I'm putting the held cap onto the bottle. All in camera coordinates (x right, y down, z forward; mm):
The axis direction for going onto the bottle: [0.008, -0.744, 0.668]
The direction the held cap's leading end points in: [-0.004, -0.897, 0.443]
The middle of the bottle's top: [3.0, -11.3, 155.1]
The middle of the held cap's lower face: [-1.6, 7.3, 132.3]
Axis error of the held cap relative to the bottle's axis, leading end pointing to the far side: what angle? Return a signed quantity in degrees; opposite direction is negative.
-16

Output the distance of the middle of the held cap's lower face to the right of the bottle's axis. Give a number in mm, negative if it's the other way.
-4

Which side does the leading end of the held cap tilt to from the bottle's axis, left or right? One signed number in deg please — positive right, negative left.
-1

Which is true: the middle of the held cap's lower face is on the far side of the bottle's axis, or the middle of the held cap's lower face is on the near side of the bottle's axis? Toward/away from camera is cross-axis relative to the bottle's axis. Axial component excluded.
Near side
